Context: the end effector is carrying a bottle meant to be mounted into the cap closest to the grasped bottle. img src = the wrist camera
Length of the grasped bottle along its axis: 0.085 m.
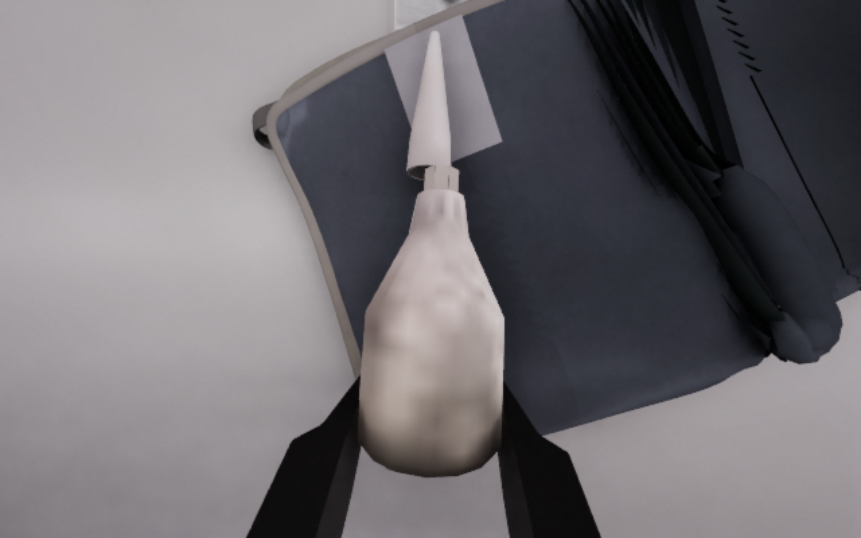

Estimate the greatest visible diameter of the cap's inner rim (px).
38 px
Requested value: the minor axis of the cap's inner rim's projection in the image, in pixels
14 px
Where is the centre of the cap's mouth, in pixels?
(428, 173)
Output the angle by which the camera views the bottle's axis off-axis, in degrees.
66 deg
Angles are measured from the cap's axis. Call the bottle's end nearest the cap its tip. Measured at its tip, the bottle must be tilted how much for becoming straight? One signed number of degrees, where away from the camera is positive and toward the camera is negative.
-4°
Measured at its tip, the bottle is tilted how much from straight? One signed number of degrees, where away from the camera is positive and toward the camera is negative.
+4°
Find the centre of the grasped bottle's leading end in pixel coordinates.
(441, 172)
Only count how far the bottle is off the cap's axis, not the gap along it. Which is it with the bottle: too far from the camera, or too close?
Too close to the camera, 5.7 mm.
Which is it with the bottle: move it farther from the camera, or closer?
Move it farther from the camera, 5.7 mm.
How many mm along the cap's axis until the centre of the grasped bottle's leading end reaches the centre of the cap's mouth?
1.6 mm
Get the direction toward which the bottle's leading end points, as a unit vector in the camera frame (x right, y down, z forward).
[0.05, -0.99, 0.10]
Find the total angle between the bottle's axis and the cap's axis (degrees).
4 deg
